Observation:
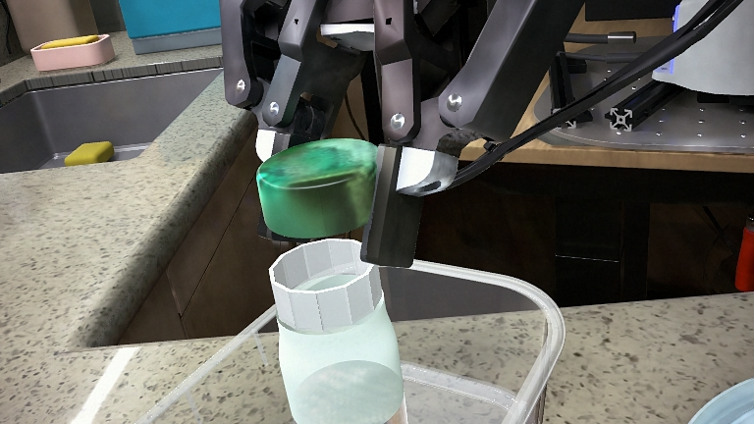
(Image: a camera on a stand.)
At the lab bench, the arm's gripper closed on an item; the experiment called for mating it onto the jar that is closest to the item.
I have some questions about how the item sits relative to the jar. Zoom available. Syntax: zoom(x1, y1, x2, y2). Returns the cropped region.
zoom(220, 140, 430, 350)
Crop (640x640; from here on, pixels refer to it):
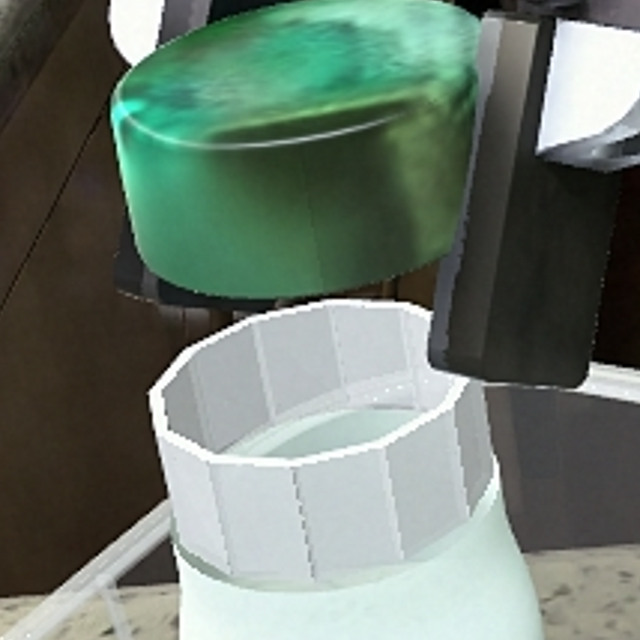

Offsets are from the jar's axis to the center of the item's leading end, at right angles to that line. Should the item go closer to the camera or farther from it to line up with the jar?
Closer

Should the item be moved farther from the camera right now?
No

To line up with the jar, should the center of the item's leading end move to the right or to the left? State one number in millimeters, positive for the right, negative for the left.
-4.6

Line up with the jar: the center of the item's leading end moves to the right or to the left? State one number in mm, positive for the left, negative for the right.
4.6
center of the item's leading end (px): (326, 209)
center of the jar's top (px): (312, 377)
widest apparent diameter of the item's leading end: 382 px
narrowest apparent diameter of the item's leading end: 157 px
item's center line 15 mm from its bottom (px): (303, 81)
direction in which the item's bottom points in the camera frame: [0.13, 0.90, 0.42]

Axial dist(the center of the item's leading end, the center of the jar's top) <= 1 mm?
no
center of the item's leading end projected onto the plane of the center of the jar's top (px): (349, 340)
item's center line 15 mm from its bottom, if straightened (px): (304, 81)
